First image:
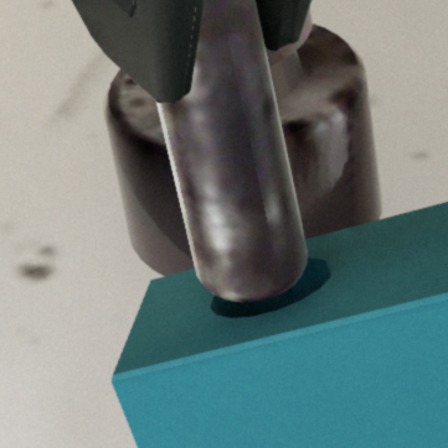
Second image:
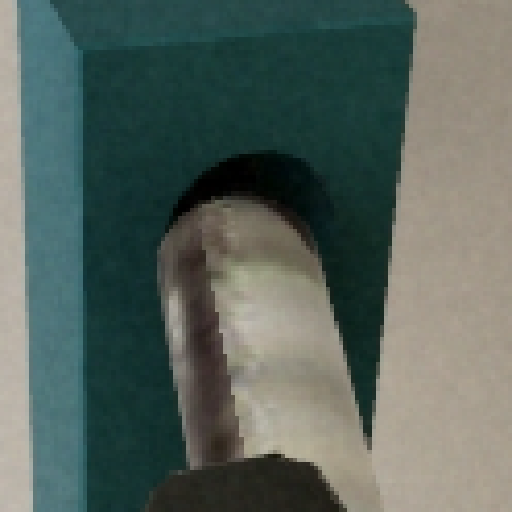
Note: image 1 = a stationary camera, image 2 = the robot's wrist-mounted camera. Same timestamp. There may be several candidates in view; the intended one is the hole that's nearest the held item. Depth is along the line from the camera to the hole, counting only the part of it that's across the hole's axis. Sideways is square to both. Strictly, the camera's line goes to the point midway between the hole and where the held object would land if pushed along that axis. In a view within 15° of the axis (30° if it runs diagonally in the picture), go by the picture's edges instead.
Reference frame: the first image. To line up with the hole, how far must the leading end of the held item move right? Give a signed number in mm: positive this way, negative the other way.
1.2
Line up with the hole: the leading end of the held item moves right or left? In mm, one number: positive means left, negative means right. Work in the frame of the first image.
-1.2
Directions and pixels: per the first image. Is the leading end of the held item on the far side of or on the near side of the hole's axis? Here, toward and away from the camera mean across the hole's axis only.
near side
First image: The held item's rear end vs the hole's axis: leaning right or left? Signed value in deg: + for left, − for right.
-7
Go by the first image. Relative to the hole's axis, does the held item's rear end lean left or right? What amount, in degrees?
7 deg right
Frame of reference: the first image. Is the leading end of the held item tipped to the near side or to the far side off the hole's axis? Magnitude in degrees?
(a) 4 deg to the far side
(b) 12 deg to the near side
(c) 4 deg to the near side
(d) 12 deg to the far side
d
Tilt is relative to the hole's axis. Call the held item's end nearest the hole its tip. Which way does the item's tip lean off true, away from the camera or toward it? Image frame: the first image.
Away
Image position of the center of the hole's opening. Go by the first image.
[271, 287]
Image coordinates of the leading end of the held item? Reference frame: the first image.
[254, 275]
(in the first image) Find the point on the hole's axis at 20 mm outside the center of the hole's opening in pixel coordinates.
[207, 122]
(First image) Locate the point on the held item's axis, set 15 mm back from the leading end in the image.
[228, 156]
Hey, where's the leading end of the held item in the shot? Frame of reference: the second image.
[233, 246]
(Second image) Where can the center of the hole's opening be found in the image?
[251, 233]
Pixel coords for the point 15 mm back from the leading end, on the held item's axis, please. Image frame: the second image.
[263, 388]
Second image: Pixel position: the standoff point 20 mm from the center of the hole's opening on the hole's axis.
[344, 378]
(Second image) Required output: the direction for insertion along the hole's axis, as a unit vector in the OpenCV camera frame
[-0.37, -0.60, 0.71]
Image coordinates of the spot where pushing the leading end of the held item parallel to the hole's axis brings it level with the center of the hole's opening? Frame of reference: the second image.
[223, 228]
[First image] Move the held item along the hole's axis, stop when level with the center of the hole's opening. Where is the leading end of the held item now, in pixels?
[262, 297]
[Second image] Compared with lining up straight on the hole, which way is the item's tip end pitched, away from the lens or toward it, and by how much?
Toward the lens, 4°
